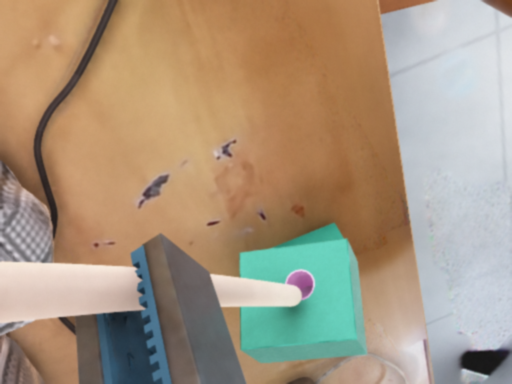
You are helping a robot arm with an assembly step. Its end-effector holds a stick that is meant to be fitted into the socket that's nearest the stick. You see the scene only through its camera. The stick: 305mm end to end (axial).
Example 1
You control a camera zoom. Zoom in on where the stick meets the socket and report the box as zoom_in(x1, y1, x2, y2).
zoom_in(260, 260, 360, 360)
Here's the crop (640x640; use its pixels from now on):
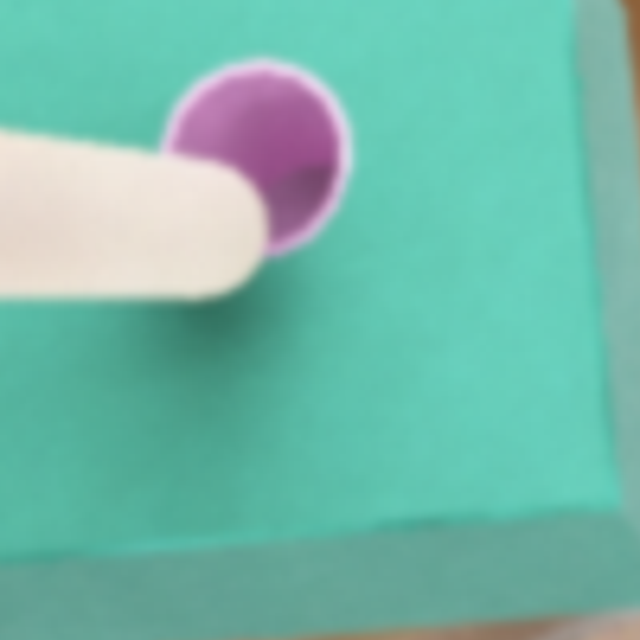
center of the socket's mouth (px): (253, 159)
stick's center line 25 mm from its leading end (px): (120, 232)
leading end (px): (201, 228)
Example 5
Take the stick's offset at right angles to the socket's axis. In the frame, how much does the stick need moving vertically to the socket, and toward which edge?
8.9 mm, toward the top edge
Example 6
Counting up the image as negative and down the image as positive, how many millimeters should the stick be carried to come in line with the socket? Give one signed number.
-8.9 mm
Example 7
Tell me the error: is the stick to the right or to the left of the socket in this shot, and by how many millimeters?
To the left, 1.9 millimeters
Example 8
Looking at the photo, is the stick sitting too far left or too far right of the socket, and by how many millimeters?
Too far left, 1.9 mm
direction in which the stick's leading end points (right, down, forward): [0.30, 0.15, 0.94]
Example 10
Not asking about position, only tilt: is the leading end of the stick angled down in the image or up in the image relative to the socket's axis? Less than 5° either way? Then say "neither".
up
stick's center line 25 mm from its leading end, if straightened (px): (120, 134)
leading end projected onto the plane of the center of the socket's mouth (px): (234, 265)
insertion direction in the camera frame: [0.29, 0.43, 0.86]
